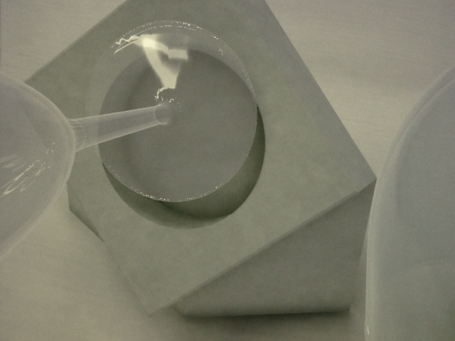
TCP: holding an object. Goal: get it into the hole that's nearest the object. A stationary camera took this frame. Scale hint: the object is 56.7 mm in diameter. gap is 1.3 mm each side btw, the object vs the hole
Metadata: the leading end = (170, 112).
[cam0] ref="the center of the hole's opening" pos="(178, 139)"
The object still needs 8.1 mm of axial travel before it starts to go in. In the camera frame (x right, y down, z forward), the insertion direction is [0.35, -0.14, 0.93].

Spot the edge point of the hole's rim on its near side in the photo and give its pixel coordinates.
(262, 120)

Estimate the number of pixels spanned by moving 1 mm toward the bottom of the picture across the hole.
3.1

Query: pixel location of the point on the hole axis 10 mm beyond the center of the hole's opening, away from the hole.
(165, 143)

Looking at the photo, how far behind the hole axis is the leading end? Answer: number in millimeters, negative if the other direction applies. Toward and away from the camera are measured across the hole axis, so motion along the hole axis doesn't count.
-3.1

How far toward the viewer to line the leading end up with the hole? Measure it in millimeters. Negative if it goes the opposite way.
-3.1

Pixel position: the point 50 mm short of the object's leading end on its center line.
(103, 128)

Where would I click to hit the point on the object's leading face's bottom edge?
(191, 199)

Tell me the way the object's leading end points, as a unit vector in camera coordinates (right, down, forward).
[0.28, -0.15, 0.95]

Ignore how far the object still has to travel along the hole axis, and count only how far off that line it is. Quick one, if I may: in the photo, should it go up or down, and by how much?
Down, 9.2 mm

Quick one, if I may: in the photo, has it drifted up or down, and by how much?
Up, 9.2 mm

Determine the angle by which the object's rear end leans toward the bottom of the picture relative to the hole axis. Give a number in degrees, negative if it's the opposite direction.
1

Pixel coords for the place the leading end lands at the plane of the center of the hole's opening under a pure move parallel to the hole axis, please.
(180, 110)

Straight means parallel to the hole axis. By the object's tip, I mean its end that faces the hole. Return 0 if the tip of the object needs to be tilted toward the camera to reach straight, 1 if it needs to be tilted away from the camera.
0
